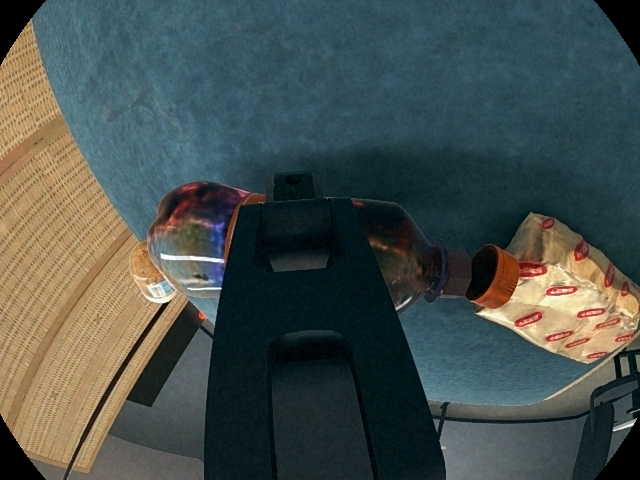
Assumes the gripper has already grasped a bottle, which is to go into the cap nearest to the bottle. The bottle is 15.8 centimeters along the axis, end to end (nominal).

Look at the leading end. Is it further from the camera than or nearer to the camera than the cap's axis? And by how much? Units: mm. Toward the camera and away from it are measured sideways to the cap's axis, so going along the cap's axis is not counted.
further, 3.7 mm

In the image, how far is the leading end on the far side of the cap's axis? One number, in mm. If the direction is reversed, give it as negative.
3.7

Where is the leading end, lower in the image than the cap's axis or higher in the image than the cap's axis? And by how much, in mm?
lower, 5.3 mm

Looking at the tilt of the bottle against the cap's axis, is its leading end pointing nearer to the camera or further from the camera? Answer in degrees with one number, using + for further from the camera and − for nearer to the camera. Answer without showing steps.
3

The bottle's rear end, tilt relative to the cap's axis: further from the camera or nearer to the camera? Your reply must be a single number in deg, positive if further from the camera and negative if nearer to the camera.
-3
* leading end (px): (460, 274)
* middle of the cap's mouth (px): (479, 272)
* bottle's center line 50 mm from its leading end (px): (365, 263)
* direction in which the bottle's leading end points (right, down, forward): [0.99, 0.13, -0.09]
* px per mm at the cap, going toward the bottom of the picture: 2.0
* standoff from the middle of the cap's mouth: 8.4 mm
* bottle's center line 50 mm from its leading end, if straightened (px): (372, 236)
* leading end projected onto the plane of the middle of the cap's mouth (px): (472, 280)
